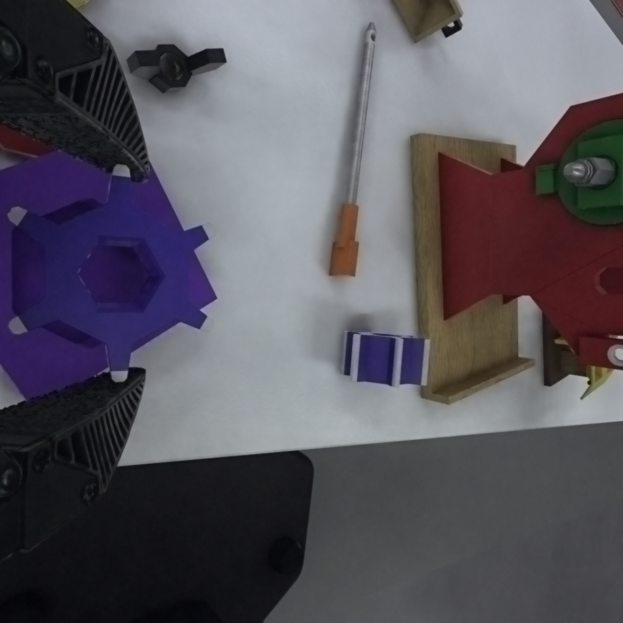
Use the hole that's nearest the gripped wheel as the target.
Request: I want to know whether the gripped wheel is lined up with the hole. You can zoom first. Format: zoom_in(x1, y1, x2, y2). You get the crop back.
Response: zoom_in(0, 150, 280, 430)
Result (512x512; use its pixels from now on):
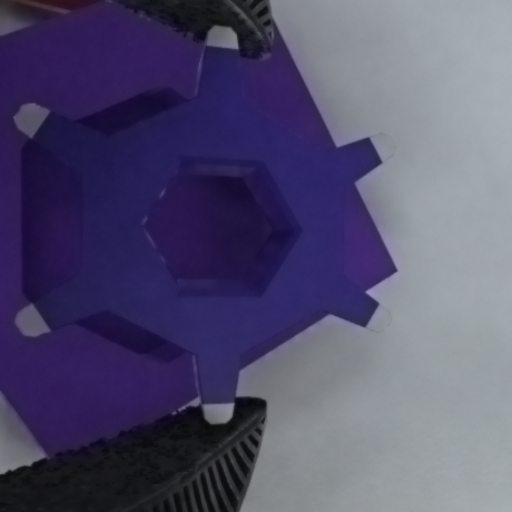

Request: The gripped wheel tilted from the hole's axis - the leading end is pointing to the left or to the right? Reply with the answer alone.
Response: right

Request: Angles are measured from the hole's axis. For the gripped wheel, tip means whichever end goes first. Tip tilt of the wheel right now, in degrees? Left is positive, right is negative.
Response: -14°

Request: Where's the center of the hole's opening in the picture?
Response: [163, 226]

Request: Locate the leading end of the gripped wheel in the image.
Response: [209, 227]

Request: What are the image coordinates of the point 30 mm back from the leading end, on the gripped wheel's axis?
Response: [218, 227]

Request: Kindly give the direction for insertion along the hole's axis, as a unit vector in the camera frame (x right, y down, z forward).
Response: [-0.63, -0.07, 0.77]

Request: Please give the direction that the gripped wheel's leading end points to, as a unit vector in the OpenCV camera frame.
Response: [-0.42, -0.07, 0.90]

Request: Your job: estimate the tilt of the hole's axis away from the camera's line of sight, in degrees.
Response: 15°

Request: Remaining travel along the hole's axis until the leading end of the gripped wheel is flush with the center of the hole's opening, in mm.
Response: Hard to tell from nearly end-on: roughly 40 to 67 mm. A look from the side would help.

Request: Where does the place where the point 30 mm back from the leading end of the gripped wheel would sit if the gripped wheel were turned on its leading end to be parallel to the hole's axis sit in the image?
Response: [259, 228]

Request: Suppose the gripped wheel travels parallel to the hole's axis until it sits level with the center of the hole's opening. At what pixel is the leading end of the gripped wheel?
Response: [141, 226]
